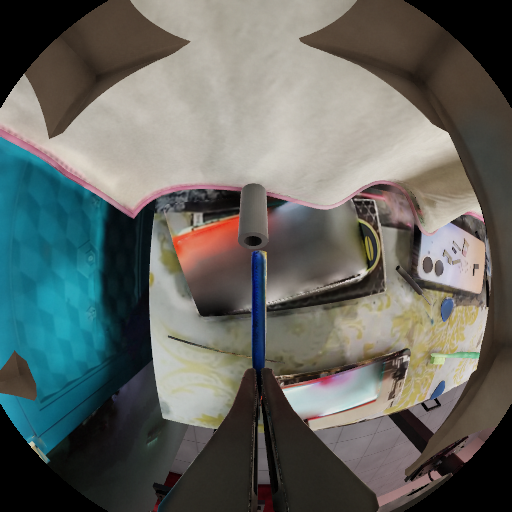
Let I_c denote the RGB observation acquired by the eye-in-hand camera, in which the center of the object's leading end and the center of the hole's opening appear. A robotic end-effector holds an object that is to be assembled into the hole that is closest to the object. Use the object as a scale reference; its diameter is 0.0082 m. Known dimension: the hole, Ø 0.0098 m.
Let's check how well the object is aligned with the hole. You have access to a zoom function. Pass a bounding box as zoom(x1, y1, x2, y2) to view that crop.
zoom(220, 210, 320, 310)
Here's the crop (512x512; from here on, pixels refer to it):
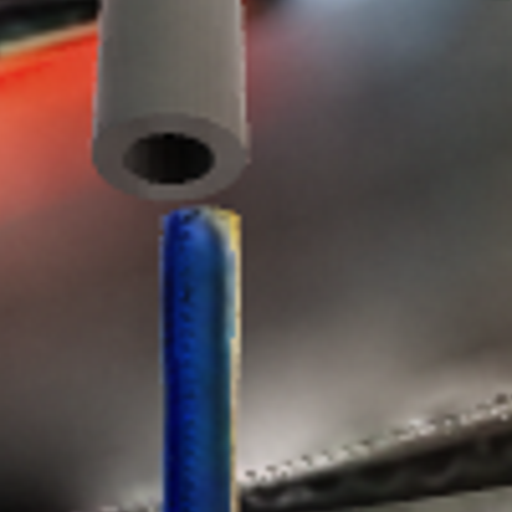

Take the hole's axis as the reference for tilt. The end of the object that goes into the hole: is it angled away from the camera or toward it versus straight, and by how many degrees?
Toward the camera, 11.2°

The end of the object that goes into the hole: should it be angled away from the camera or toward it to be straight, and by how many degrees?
Away from the camera, 11.2°

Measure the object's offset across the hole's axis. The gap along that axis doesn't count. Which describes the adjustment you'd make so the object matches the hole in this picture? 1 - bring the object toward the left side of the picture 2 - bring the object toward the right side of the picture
1

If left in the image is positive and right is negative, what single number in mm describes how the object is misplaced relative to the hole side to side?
-3.3 mm

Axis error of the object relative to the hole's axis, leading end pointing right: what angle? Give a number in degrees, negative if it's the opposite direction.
0.3

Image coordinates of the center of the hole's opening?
(169, 160)

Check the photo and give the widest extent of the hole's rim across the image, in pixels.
90 px

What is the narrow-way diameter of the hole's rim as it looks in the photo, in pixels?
51 px

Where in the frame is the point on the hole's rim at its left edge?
(123, 160)

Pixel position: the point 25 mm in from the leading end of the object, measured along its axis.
(199, 459)

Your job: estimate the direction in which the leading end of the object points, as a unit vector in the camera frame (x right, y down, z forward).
[0.01, -0.94, 0.33]

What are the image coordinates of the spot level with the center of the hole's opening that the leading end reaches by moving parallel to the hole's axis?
(199, 159)

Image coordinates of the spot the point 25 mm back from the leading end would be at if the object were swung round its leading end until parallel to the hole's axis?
(201, 448)

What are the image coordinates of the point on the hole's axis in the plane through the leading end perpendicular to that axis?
(168, 221)

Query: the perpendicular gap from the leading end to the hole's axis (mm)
3.3 mm
